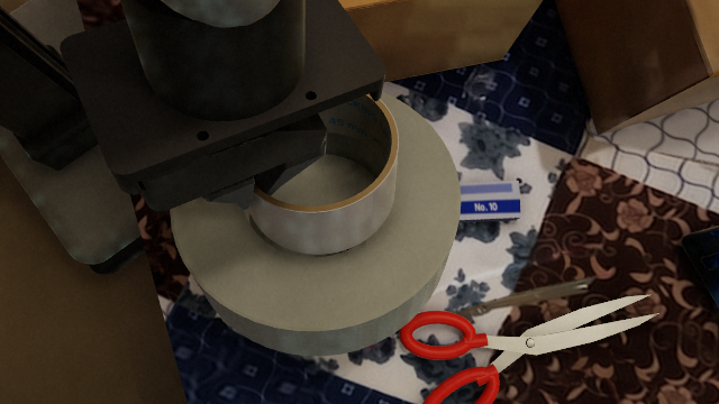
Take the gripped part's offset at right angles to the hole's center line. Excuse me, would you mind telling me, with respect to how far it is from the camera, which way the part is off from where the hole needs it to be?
Too near the camera
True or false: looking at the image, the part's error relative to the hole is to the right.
True
